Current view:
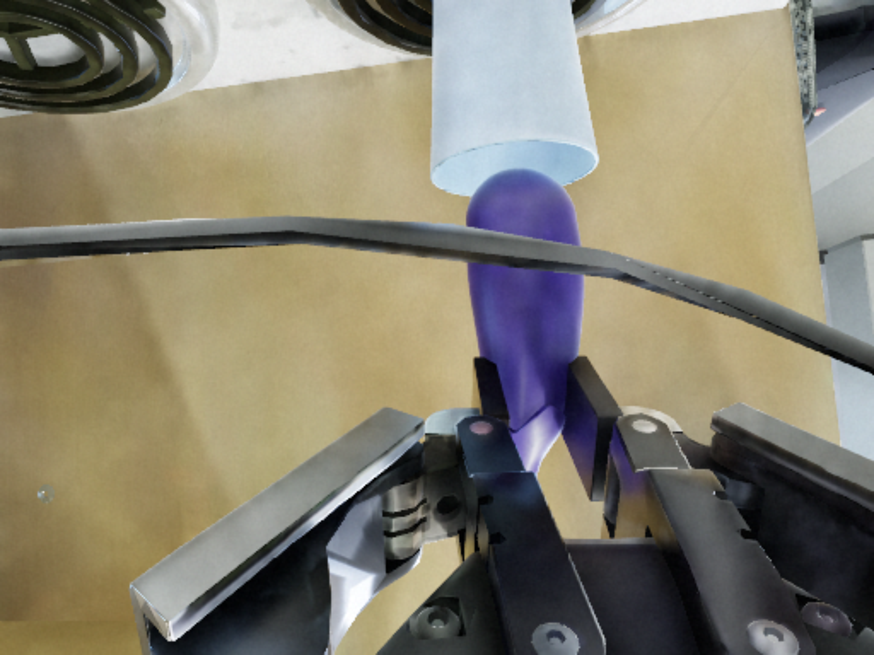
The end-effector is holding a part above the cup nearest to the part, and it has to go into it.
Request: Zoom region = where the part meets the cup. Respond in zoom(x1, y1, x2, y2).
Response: zoom(250, 90, 760, 600)
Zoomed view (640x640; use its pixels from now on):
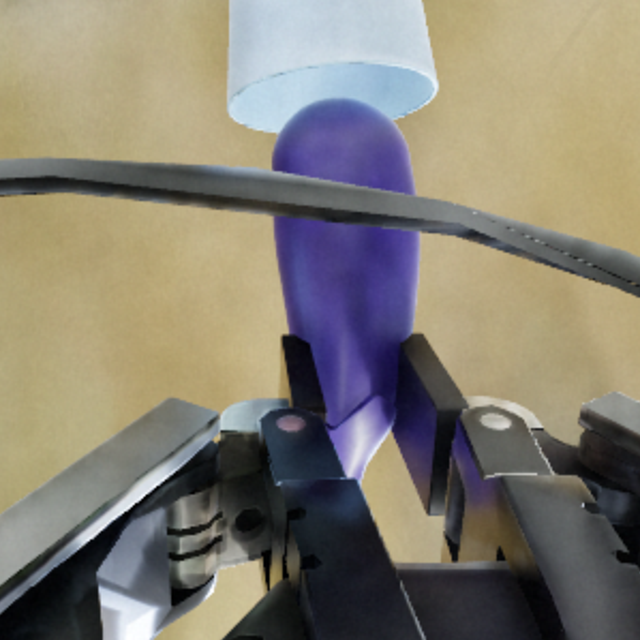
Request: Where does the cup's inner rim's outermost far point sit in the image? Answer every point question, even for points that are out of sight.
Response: (333, 131)
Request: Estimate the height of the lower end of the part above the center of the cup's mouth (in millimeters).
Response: 3 mm
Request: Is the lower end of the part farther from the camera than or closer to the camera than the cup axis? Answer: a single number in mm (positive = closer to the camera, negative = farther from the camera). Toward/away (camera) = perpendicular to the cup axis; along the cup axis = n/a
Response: 10
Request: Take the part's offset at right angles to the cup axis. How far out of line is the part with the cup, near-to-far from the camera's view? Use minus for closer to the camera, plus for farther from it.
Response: -10 mm
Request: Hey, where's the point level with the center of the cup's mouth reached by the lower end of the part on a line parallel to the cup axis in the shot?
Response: (333, 87)
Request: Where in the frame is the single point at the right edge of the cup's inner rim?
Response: (433, 91)
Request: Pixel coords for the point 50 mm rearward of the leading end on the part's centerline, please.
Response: (349, 325)
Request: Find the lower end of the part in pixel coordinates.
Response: (334, 98)
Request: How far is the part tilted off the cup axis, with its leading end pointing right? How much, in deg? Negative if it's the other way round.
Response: 0.4
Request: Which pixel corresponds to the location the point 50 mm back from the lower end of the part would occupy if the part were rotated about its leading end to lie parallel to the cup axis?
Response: (351, 325)
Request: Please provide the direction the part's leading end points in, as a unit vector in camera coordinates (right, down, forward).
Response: [-0.07, -1.00, 0.03]
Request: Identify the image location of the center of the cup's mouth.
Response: (331, 102)
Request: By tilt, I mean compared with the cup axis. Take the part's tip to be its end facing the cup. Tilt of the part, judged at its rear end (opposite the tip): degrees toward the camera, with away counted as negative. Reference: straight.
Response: -3.4°
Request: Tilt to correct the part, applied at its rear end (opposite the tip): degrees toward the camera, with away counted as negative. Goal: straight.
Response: 3.4°
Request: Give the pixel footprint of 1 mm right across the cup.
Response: 4.3
